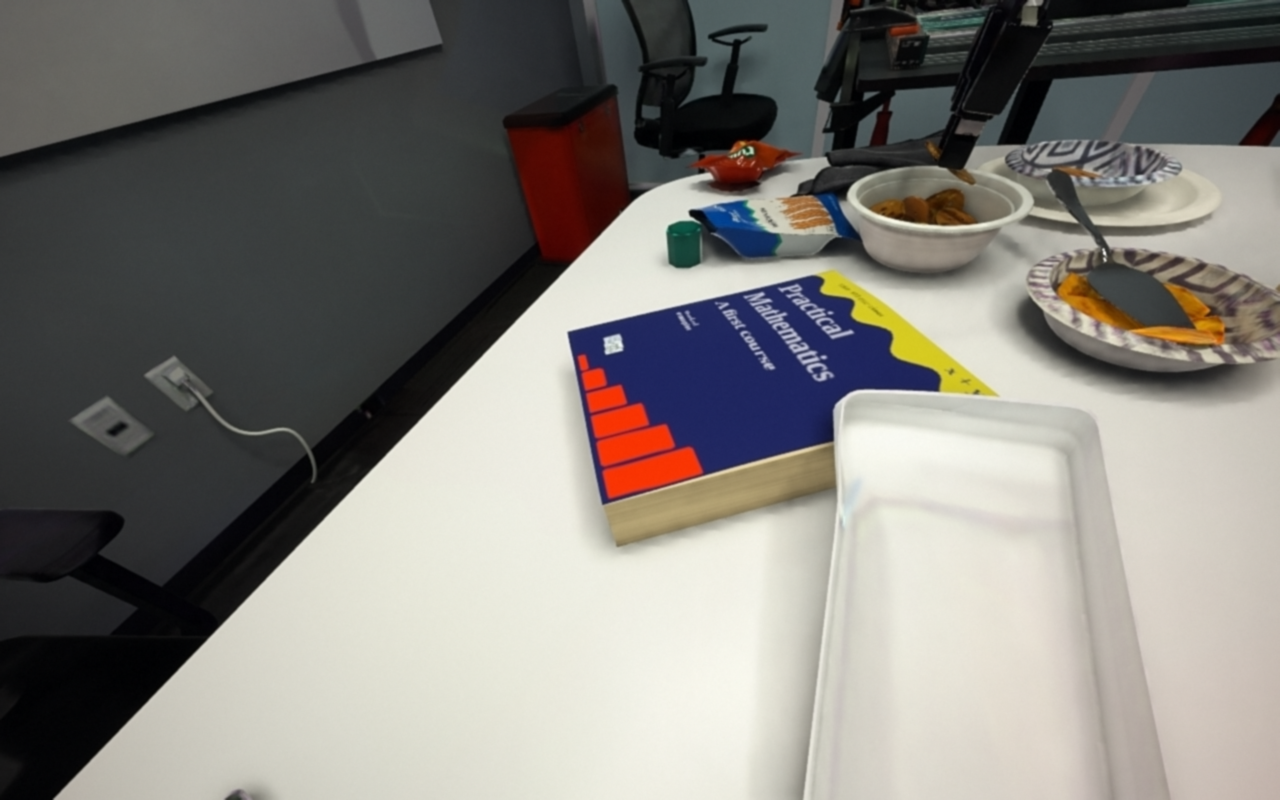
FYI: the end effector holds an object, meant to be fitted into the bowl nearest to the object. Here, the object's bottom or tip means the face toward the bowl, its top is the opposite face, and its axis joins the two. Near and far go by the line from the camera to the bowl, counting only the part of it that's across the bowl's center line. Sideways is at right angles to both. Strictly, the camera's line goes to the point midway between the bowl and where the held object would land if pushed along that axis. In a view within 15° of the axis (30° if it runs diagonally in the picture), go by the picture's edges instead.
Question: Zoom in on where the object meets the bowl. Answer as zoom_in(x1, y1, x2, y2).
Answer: zoom_in(790, 10, 1150, 370)
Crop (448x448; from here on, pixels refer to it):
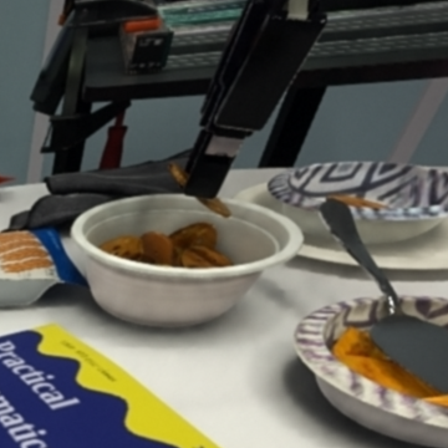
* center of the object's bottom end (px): (196, 193)
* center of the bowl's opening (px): (180, 228)
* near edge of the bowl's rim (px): (167, 266)
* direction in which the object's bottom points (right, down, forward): [-0.42, 0.50, 0.76]
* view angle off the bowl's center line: 70°
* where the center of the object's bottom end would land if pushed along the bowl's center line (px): (183, 233)
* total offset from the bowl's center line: 10.1 mm
